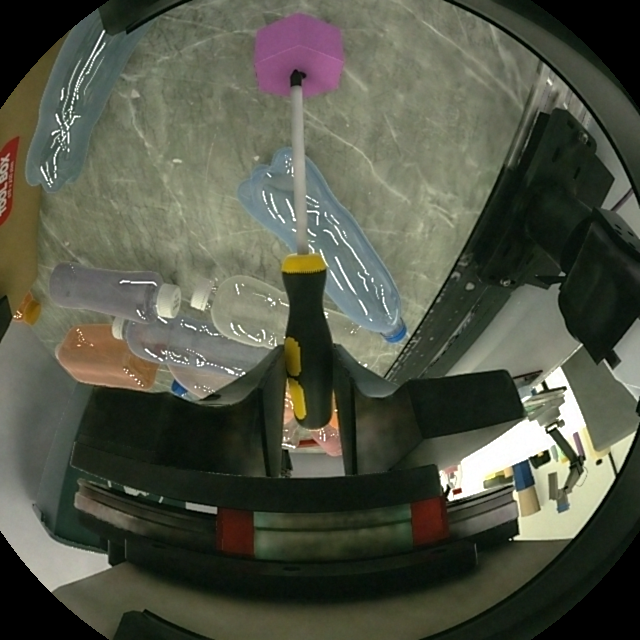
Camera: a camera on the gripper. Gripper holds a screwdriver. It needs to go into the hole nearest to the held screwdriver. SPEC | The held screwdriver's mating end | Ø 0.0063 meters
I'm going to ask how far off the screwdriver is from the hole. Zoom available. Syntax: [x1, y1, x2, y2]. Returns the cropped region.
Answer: [250, 30, 350, 130]
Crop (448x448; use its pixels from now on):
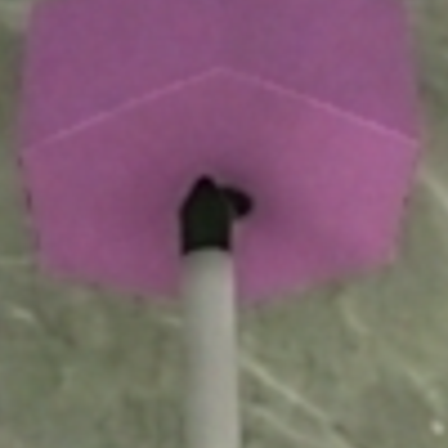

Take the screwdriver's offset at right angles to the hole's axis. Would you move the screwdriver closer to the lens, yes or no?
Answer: No

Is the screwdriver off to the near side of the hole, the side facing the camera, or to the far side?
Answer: near

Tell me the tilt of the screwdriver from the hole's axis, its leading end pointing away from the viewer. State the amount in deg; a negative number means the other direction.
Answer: -8

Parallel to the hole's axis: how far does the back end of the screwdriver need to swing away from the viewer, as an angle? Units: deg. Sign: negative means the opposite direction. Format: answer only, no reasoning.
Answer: -8

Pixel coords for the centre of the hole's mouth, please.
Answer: (218, 205)

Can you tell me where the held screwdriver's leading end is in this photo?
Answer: (204, 179)

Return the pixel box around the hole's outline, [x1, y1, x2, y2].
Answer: [187, 188, 250, 223]

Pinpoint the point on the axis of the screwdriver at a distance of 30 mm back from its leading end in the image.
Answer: (210, 397)

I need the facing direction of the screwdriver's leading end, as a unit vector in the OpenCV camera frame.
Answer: [-0.04, -0.93, -0.37]

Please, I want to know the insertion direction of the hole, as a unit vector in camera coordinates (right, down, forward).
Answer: [-0.04, -0.97, -0.23]

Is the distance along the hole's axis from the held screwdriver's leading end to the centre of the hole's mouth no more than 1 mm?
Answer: Yes

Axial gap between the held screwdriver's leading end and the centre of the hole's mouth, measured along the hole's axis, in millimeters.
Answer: 1 mm

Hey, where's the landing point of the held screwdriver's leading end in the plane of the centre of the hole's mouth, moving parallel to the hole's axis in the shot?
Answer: (204, 175)

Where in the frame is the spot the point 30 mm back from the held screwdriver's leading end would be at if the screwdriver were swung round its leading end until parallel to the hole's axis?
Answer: (207, 380)

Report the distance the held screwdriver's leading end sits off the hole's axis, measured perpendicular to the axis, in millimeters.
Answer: 6 mm

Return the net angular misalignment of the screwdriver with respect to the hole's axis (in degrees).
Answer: 8°
